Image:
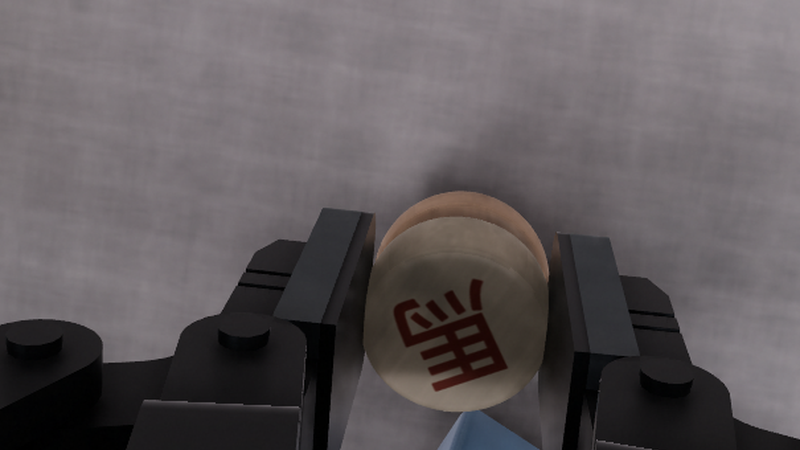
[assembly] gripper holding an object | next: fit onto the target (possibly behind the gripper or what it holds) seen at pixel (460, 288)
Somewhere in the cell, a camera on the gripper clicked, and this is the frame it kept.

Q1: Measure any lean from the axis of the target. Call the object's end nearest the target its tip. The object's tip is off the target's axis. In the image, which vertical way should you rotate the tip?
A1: Down

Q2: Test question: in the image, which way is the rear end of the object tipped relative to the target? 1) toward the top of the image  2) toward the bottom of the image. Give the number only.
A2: 2
